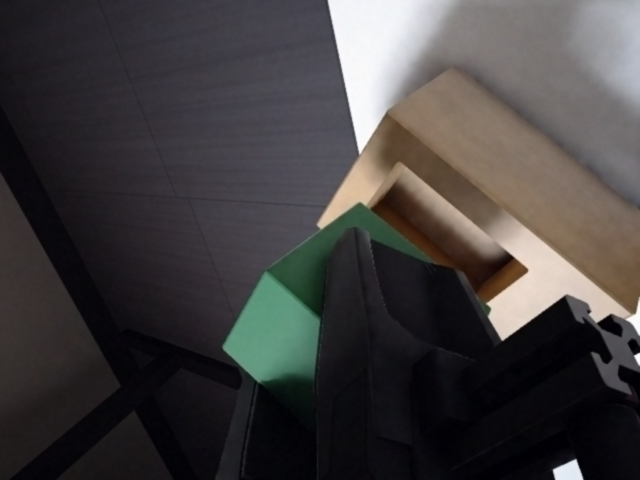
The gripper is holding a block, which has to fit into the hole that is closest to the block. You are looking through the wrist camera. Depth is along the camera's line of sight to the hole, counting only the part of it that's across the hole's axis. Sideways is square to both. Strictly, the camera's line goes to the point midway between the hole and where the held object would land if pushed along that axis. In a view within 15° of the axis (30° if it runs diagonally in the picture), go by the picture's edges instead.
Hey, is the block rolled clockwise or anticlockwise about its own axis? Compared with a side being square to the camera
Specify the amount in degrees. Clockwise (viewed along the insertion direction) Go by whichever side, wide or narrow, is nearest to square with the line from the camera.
0°

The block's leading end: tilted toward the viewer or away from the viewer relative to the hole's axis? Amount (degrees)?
away, 9°

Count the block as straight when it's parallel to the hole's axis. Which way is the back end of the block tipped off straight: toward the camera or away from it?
The back end is tipped toward the camera.

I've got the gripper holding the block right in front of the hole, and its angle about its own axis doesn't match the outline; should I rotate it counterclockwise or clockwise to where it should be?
Rotate it 3° clockwise.

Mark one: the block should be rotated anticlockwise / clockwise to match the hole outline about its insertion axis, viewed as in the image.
clockwise

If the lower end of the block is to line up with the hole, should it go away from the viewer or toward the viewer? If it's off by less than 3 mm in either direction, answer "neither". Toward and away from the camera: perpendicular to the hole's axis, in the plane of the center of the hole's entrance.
away
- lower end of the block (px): (395, 286)
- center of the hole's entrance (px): (430, 247)
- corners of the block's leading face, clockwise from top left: (359, 199), (493, 308), (427, 367), (314, 269)
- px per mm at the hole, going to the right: 3.6
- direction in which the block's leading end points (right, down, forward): [0.50, -0.38, 0.78]

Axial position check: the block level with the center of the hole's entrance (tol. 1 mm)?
no
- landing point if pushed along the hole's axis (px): (436, 236)
